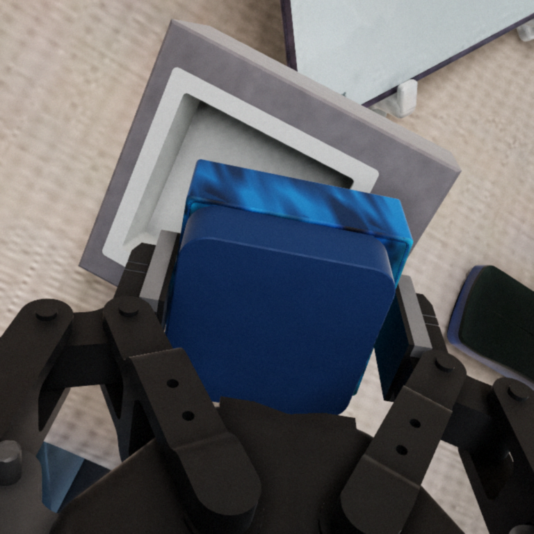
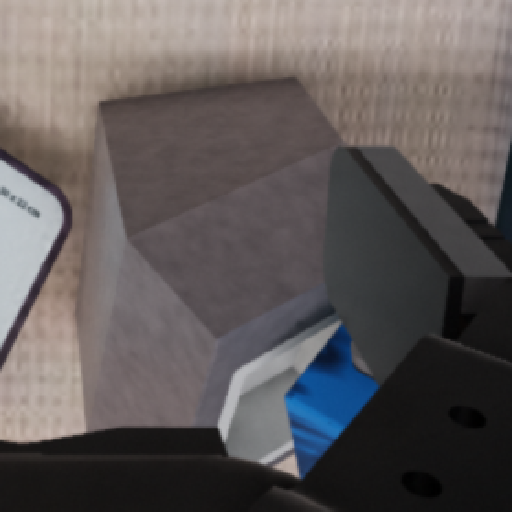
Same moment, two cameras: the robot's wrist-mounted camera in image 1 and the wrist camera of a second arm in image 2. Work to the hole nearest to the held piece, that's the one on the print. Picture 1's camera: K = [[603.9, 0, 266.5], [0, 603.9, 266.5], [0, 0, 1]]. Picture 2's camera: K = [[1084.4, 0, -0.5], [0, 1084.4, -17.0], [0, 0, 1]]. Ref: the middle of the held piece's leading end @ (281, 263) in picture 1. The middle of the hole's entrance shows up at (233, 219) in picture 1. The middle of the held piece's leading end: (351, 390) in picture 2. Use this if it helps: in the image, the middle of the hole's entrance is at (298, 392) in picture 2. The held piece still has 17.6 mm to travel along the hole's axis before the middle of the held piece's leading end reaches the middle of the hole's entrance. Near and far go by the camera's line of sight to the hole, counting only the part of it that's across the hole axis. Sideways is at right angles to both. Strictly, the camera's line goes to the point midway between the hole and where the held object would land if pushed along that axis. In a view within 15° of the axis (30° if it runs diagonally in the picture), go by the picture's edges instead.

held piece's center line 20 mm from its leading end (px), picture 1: (281, 299)
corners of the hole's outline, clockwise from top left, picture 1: (184, 90), (361, 183), (277, 335), (120, 250)
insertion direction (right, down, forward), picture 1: [0.20, -0.31, 0.93]
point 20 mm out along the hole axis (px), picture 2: (340, 437)
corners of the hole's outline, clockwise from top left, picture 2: (247, 370), (389, 291), (340, 410), (208, 491)
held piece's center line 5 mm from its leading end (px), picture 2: (364, 398)
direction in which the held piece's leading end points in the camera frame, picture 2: [-0.66, -0.21, 0.72]
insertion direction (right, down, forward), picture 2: [-0.52, -0.51, 0.68]
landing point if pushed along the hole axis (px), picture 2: (312, 351)
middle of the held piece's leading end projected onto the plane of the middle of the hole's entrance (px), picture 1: (290, 248)

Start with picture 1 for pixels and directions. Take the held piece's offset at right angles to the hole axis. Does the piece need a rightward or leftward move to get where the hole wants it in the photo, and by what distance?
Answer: Leftward, 21 mm

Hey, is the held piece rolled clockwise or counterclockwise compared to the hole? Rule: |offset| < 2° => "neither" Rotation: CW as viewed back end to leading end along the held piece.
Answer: counterclockwise

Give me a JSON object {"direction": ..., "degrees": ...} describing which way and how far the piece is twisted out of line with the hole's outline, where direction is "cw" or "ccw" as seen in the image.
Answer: {"direction": "ccw", "degrees": 11.6}

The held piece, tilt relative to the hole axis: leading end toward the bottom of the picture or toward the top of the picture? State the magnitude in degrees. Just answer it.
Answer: 16.4° up

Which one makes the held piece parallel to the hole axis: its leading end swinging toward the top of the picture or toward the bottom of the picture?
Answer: down

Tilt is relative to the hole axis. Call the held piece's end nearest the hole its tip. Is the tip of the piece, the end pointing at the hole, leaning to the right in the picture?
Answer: No

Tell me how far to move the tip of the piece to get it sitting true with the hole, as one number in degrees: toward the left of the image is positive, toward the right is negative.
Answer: -10.0°

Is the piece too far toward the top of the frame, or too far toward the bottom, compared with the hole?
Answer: Too far toward the bottom

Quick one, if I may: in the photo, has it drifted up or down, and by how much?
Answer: Down, 10 mm

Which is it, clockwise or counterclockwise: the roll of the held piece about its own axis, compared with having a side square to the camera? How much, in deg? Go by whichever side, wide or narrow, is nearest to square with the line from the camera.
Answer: 12.9° clockwise
